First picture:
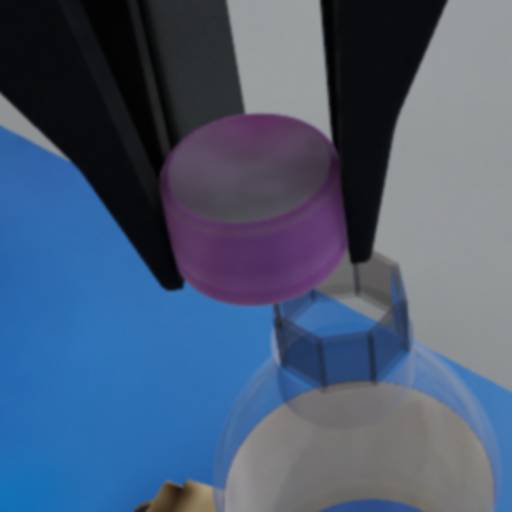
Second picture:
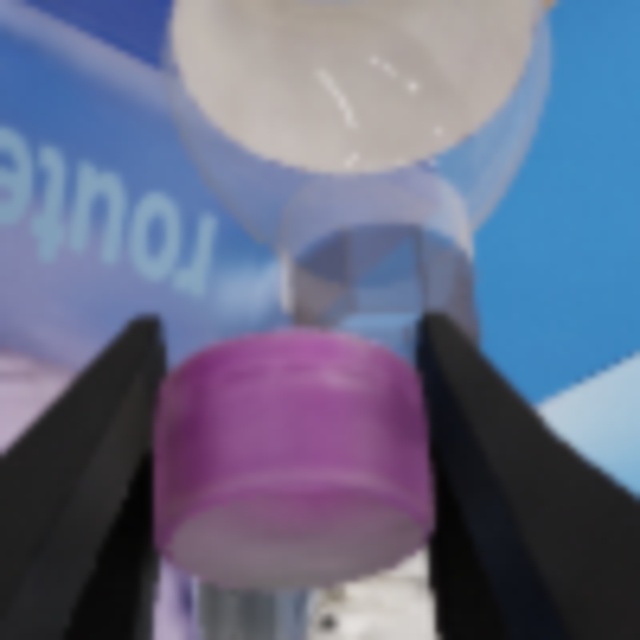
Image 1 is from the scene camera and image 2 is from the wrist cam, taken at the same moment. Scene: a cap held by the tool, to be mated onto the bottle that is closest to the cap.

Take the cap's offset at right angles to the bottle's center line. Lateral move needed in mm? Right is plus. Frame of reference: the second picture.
11.6 mm
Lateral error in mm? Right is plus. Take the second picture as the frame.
-11.6 mm
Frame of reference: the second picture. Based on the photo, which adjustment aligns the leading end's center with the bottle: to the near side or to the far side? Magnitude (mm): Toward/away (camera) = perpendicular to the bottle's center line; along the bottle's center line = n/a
Far side, 6.4 mm
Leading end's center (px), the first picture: (261, 240)
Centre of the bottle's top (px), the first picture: (337, 290)
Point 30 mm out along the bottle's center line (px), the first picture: (323, 154)
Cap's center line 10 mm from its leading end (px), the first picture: (254, 197)
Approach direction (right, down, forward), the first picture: [0.08, 0.73, 0.68]
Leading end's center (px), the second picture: (291, 401)
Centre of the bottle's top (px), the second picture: (386, 363)
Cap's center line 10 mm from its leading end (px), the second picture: (293, 483)
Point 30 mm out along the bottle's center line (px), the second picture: (410, 599)
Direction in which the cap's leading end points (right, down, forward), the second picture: [-0.07, -0.79, 0.61]
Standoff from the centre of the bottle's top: 8.6 mm
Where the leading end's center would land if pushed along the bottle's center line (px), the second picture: (289, 339)
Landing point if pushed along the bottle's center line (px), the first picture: (267, 275)
